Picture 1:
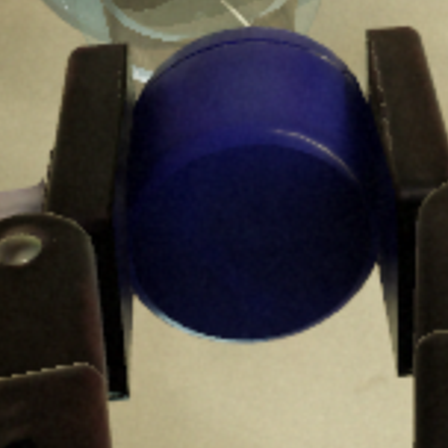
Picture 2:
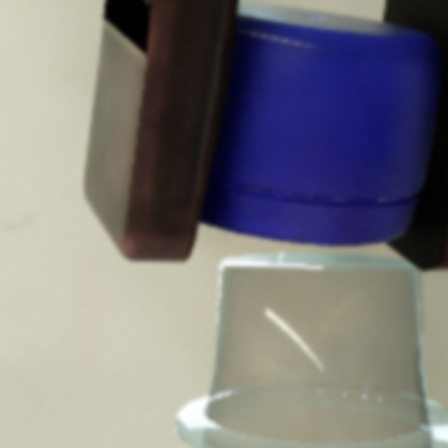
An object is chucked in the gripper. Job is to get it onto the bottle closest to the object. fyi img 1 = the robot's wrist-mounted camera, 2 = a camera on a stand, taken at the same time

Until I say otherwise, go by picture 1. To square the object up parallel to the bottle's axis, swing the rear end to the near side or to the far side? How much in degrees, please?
far side, 10°

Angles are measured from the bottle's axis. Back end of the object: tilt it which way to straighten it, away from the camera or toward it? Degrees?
Away from the camera, 10°

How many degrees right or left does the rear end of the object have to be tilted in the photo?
3° right.

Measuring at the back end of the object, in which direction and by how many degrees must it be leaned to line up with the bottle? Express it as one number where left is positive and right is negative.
-3°
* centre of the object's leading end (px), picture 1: [250, 124]
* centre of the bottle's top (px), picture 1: [207, 92]
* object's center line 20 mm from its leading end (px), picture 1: [252, 234]
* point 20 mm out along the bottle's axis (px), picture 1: [216, 219]
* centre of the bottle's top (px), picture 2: [321, 263]
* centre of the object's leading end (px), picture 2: [282, 211]
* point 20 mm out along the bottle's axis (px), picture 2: [325, 87]
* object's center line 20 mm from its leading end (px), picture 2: [308, 33]
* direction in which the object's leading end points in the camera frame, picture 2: [-0.14, 0.96, 0.24]
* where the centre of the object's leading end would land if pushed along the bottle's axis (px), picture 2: [281, 265]
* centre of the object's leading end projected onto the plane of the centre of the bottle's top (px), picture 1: [247, 88]
